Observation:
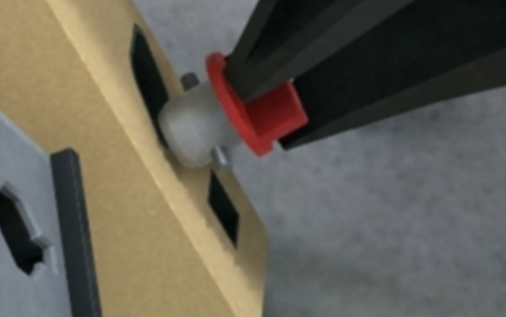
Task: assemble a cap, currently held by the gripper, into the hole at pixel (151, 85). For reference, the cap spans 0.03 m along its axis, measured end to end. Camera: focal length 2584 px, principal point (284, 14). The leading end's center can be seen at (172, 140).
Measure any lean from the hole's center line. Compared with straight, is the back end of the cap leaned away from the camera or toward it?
Away from the camera
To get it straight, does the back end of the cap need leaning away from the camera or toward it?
Toward the camera
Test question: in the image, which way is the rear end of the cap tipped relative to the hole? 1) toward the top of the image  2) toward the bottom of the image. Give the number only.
1
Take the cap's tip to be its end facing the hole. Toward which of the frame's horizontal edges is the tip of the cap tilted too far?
Toward the bottom edge
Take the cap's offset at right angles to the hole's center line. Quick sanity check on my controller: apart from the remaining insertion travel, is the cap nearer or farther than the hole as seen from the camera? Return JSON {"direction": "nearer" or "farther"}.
{"direction": "nearer"}
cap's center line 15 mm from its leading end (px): (229, 109)
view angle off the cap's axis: 78°
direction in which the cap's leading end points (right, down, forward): [-0.86, 0.48, 0.14]
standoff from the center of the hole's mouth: 1.9 mm
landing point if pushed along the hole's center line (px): (165, 143)
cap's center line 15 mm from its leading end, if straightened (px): (231, 117)
